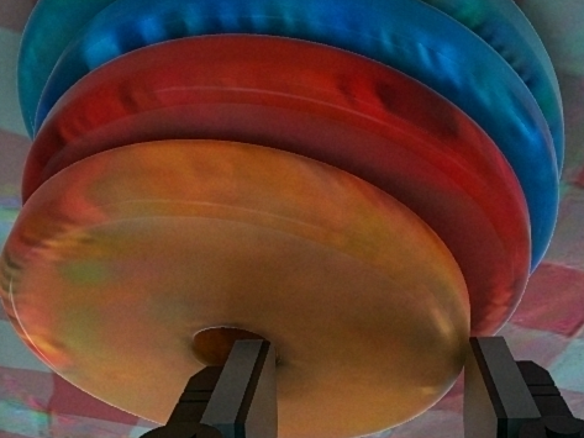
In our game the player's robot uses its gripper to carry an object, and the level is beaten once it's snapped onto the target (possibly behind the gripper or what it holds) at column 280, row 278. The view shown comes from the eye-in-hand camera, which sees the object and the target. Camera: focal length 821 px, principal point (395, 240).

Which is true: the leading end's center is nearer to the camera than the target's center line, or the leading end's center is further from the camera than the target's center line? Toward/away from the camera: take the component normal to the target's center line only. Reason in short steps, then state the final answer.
Leading end at (249, 287), target at (280, 278)
Gap along the axis ≈ 0.7 mm
Pushed straight on, it lands at (249, 284)
Its miss has a component of 12.1 px further from the camera
Scale that way ≈ 2.83 px/mm
Offset = 12.1 / 2.83 = 4.3 mm
So: further
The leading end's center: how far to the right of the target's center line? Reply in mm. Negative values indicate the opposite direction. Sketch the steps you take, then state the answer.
Leading end at (249, 287), target at (280, 278)
Gap along the axis ≈ 0.7 mm
Pushed straight on, it lands at (249, 284)
Its miss has a component of 28.5 px to the left
Scale that way ≈ 5.11 px/mm
Offset = 28.5 / 5.11 = 5.6 mm
So: -5.6
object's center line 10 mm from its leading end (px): (239, 330)
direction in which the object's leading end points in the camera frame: [0.07, -0.78, 0.62]
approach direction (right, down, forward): [0.07, -0.78, 0.62]
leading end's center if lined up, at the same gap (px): (279, 281)
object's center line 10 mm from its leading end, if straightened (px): (239, 330)
